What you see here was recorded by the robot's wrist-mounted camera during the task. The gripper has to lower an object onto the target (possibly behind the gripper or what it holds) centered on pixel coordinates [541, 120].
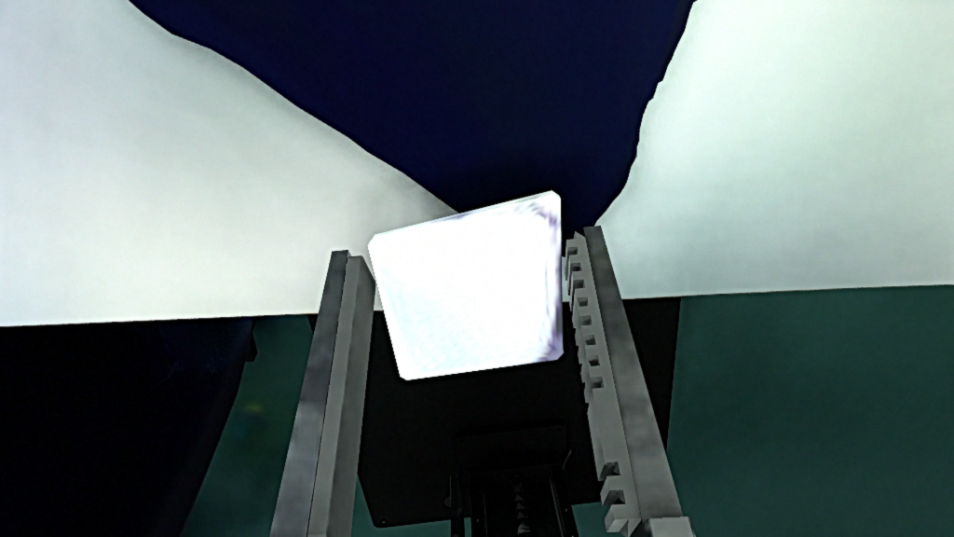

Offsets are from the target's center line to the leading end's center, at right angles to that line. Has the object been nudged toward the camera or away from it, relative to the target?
Away from it
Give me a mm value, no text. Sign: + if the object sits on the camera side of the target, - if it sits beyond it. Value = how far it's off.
-24.1
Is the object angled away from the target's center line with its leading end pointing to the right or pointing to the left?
right
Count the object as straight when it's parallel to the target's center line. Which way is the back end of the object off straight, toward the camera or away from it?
Toward the camera, by 2.5°.
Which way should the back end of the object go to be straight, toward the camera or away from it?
Away from the camera, by 2.5°.
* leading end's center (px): (473, 289)
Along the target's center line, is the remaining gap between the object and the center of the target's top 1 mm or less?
no
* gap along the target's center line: 30.3 mm
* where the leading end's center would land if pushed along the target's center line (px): (468, 235)
